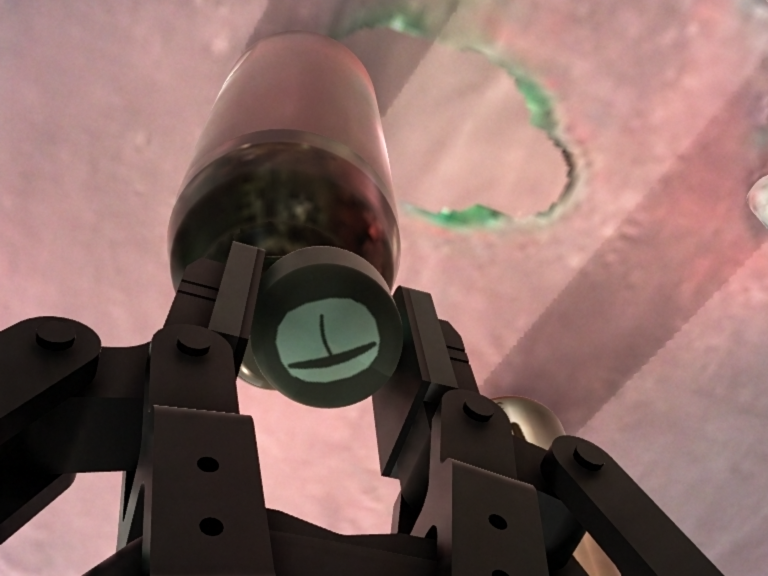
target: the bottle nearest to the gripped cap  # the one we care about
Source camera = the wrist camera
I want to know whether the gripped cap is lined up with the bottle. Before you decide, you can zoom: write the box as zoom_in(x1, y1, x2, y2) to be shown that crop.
zoom_in(150, 10, 530, 390)
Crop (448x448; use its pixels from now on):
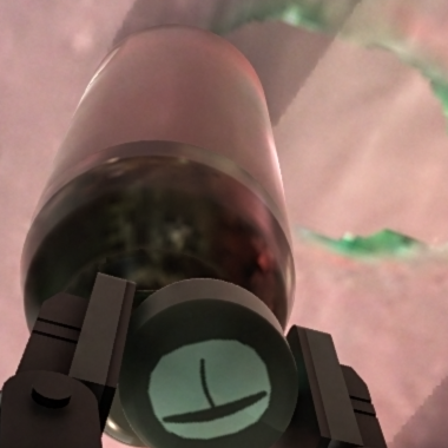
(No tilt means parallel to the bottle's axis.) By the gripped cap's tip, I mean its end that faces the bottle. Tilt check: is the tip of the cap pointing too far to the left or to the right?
left
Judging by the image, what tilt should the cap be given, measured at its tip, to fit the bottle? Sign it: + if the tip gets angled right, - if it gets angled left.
3.1°
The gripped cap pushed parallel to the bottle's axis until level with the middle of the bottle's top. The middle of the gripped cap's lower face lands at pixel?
(204, 340)
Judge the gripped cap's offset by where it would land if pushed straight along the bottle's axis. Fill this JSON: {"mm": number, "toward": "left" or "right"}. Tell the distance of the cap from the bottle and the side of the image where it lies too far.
{"mm": 9.4, "toward": "right"}
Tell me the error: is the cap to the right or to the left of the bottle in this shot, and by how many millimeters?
To the right, 9.4 millimeters
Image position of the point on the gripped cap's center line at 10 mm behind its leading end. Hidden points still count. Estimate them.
(207, 378)
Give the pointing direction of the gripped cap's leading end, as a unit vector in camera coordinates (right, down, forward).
[-0.13, -0.31, 0.94]
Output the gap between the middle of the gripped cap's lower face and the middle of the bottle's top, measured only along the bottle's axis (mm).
6.1
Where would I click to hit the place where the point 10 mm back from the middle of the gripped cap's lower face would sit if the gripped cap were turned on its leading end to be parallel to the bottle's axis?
(202, 388)
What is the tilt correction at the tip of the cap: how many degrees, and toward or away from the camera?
10.8° toward the camera
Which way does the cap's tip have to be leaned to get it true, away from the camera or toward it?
Toward
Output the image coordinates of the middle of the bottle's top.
(146, 405)
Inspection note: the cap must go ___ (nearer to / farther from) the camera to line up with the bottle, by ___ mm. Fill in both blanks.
Farther from, 14.9 mm
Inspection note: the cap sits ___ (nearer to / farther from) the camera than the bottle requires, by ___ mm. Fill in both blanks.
Nearer to, 14.9 mm
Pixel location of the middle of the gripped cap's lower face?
(204, 357)
